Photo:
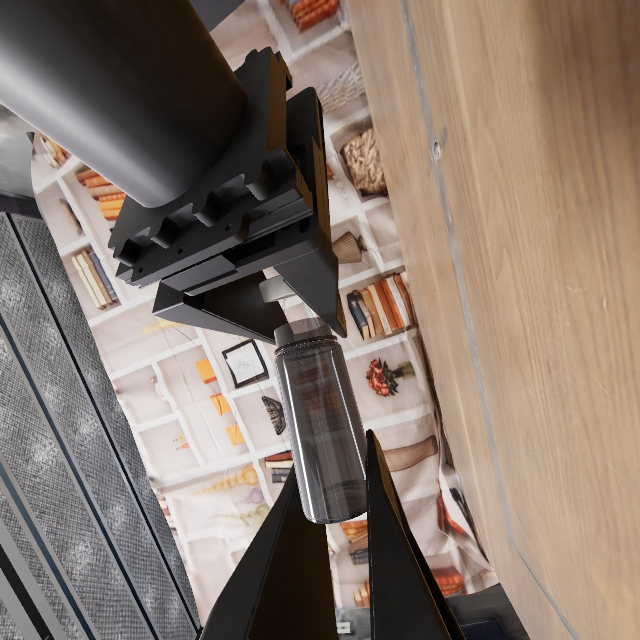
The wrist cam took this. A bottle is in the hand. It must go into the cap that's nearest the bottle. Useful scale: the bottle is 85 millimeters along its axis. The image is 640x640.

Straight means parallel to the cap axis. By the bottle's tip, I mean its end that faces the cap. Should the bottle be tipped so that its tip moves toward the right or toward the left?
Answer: Its tip should move toward the left.
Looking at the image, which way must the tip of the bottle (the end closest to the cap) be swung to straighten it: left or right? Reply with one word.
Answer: left
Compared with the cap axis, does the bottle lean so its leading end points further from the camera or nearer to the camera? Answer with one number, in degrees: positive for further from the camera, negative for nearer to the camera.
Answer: +18.1
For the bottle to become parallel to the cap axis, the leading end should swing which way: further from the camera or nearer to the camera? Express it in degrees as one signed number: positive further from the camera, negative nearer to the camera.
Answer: -18.1
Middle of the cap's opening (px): [294, 294]
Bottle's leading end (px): [301, 326]
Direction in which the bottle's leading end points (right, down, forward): [-0.24, -0.94, 0.24]
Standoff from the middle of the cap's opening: 18.2 mm
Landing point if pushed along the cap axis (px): [292, 294]
